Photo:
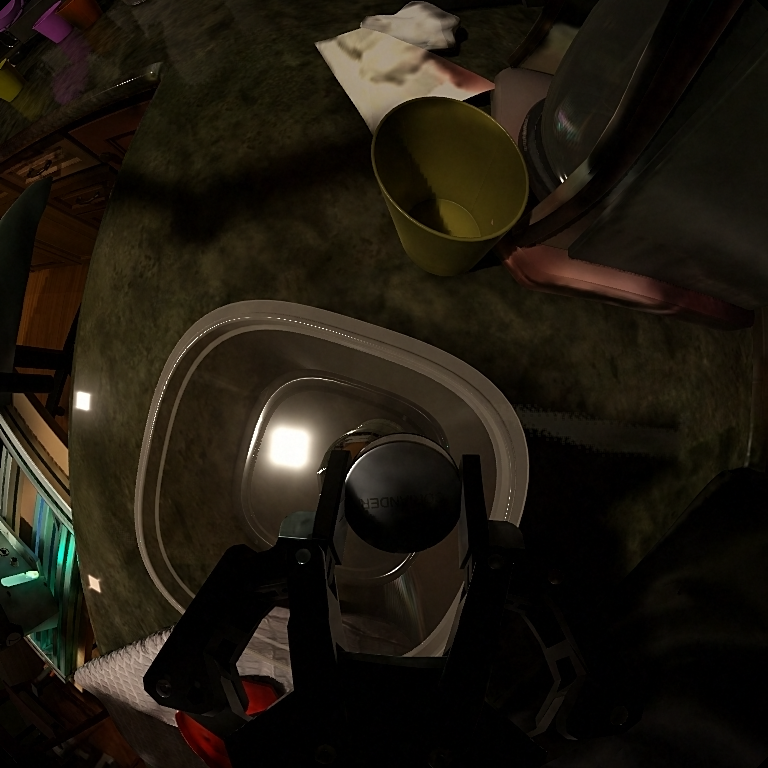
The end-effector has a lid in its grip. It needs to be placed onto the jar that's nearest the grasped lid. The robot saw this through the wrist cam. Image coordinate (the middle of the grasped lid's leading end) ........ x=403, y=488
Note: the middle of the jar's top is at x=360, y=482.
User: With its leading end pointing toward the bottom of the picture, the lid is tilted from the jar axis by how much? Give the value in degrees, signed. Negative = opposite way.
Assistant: -3

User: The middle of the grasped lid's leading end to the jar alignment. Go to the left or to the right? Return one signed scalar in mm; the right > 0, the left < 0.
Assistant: -17.8
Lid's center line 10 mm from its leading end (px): x=402, y=496
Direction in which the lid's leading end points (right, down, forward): [0.09, -0.03, 1.00]
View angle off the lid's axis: 18°
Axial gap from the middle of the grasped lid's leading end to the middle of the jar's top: 8.1 mm
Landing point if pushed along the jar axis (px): x=403, y=483
